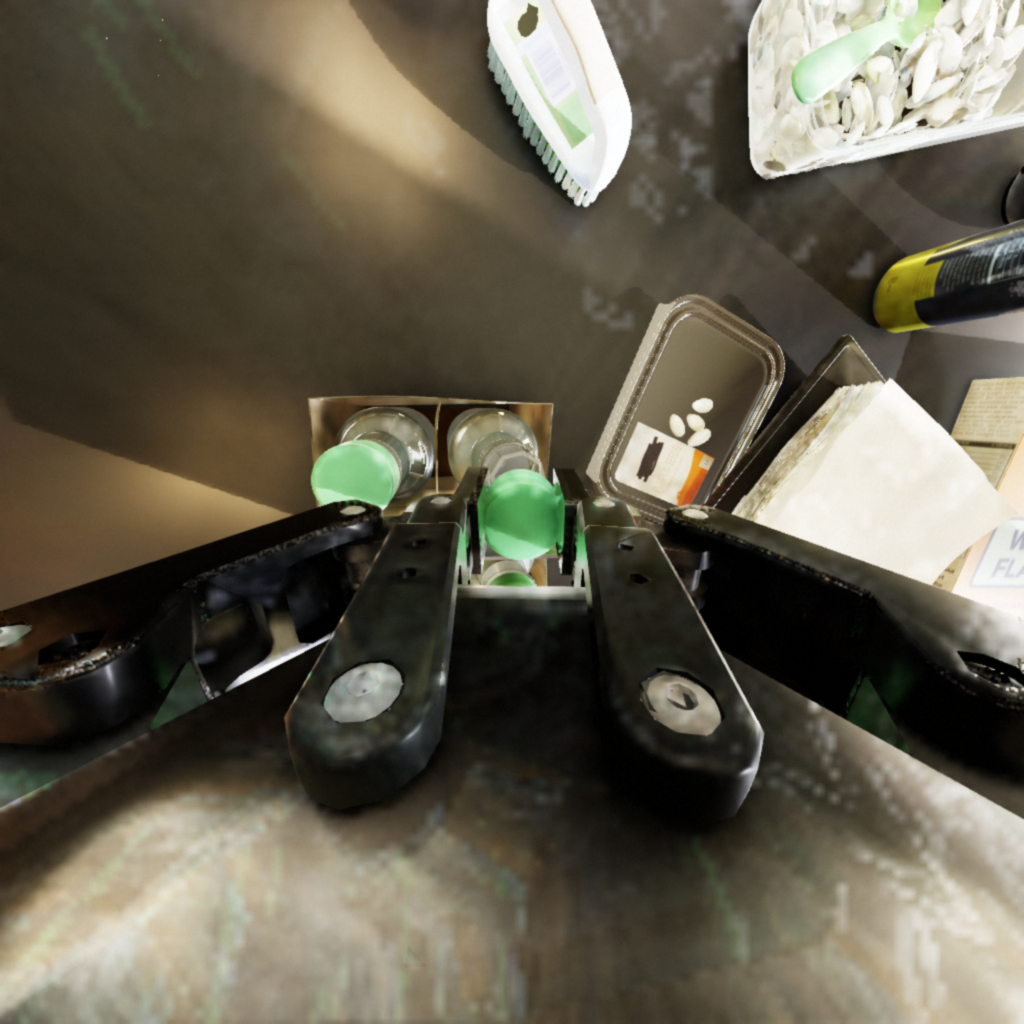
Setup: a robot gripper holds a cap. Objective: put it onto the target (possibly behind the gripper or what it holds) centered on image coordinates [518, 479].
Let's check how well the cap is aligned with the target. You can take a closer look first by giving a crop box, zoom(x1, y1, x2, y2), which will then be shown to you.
zoom(430, 420, 610, 600)
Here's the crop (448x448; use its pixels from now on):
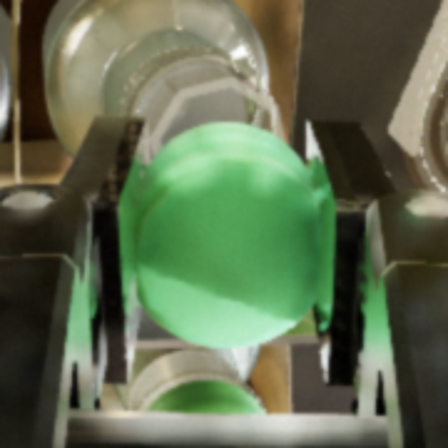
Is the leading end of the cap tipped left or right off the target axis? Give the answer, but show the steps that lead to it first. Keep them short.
Leading end at [225, 208]
10 mm back along its center line: [226, 235]
If it were straight, that would be at [241, 228]
The difference has a component of 14.3 px left
At about 7.56 px/mm, that's 14.3 / 7.56 = 1.9 mm
Its back end leans asin(1.9 / 10) = 11° that way, so its leading end points right
=> Right
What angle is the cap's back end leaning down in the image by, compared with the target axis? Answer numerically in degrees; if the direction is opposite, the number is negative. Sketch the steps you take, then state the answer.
Leading end at [225, 208]
10 mm back along its center line: [226, 235]
If it were straight, that would be at [241, 228]
The difference has a component of 6.2 px down in the image
At about 7.4 px/mm, that's 6.2 / 7.4 = 0.8 mm
Its back end leans asin(0.8 / 10) = 5° that way, so its leading end points up in the image
=> 5
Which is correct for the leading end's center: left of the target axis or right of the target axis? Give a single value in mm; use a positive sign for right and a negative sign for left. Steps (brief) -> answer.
Leading end at [225, 208], target at [220, 147]
Gap along the axis ≈ 5.2 mm
Pushed straight on, it lands at [218, 199]
Its miss has a component of 1.1 px left
Scale that way ≈ 6.8 px/mm
Offset = 1.1 / 6.8 = 0.2 mm
=> -0.2
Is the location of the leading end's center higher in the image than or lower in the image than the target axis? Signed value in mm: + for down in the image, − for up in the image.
7.7
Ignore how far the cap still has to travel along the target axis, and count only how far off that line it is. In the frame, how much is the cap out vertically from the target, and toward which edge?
7.7 mm, toward the bottom edge
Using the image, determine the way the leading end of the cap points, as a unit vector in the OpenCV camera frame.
[0.01, -0.36, 0.93]
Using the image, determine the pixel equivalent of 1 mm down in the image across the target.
6.9
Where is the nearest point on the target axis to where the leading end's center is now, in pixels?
[227, 155]
